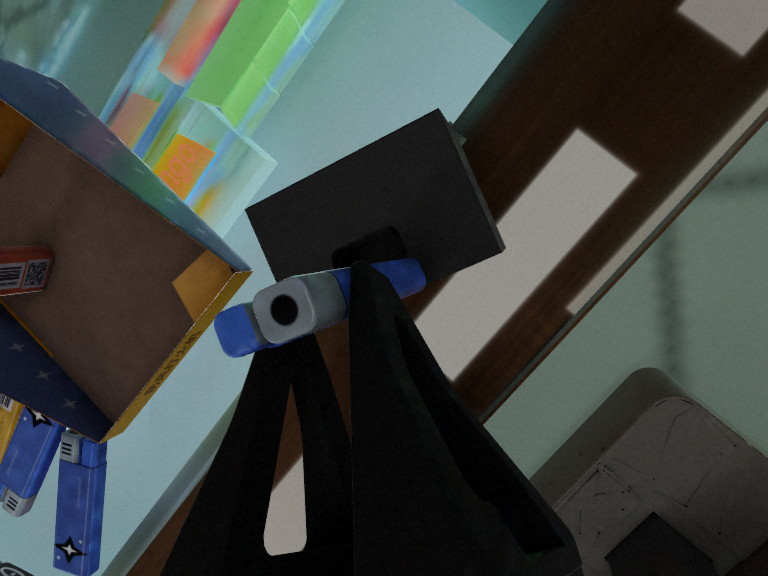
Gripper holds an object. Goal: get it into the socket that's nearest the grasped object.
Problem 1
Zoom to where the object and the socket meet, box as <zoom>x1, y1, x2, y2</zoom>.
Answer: <zoom>250, 140, 500, 390</zoom>
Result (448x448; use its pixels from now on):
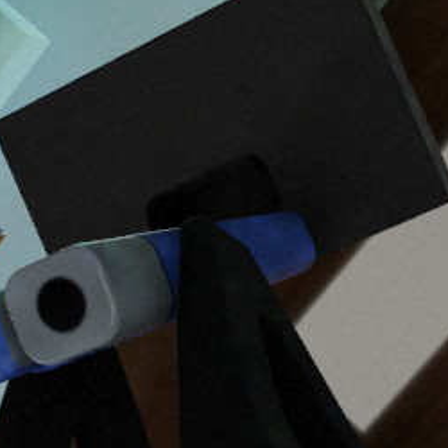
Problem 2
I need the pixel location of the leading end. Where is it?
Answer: [252, 258]
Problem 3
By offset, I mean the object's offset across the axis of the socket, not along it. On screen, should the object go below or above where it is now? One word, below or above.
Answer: above
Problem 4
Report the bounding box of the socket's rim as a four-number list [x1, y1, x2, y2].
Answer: [139, 146, 288, 268]
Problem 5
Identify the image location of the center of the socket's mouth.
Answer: [212, 208]
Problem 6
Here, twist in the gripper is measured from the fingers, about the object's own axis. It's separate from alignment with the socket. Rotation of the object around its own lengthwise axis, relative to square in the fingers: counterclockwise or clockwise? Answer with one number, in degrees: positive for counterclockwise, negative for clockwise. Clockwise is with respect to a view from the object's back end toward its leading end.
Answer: -1
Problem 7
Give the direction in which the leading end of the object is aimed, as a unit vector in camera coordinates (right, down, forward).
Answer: [0.33, -0.10, 0.94]
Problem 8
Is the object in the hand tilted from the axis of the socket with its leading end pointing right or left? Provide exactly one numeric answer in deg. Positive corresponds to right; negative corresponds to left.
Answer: 5
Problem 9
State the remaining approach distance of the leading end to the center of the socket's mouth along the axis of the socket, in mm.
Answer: 11.3 mm
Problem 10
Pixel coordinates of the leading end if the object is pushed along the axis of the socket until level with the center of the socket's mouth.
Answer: [265, 253]
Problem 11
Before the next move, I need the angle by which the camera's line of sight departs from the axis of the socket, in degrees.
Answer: 16°
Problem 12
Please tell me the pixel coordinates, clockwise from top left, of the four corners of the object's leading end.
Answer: [186, 253], [298, 205], [322, 264], [208, 309]
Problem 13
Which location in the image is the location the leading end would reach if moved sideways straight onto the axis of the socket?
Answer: [196, 211]
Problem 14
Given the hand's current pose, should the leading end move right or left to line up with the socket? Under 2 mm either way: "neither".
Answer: left
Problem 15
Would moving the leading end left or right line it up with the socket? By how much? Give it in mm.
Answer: left, 11.3 mm
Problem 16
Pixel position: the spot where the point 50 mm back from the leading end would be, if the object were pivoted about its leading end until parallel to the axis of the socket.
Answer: [171, 292]
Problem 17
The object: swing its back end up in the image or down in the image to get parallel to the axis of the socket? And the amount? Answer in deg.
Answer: 0°
